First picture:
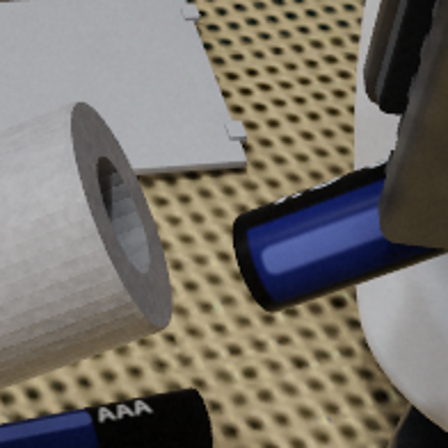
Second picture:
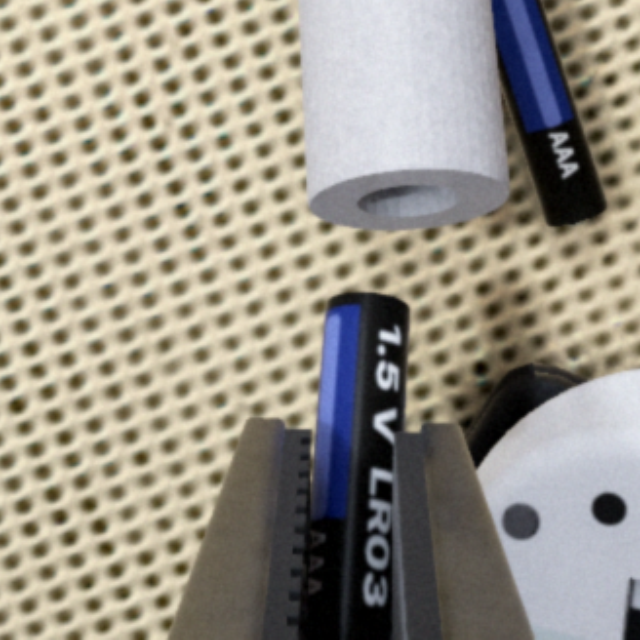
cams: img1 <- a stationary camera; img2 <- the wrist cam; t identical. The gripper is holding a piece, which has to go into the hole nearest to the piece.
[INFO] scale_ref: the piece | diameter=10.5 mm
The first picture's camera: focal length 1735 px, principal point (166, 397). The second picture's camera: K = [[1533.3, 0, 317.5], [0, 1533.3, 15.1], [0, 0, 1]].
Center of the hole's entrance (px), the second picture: (409, 201)
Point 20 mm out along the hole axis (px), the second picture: (421, 365)
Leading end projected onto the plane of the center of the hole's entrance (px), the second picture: (363, 221)
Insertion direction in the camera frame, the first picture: [-0.91, 0.32, 0.25]
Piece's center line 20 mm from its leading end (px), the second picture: (357, 465)
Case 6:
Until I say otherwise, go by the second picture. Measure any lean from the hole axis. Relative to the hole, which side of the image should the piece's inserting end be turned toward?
Left
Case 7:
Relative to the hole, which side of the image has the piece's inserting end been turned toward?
Right
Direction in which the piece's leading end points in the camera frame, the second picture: [0.08, -0.86, 0.50]
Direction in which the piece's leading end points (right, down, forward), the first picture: [-0.87, 0.29, 0.40]
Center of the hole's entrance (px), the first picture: (123, 214)
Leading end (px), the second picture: (368, 302)
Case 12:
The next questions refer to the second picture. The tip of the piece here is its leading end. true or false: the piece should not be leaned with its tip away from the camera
true
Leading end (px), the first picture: (251, 265)
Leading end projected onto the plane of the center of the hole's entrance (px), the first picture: (157, 300)
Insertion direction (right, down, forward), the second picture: [-0.05, -0.91, 0.41]
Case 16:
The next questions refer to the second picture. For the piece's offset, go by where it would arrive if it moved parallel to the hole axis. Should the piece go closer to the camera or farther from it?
Closer
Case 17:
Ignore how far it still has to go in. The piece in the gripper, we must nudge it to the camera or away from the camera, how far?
To the camera, 7 mm.
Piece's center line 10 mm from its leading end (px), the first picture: (342, 233)
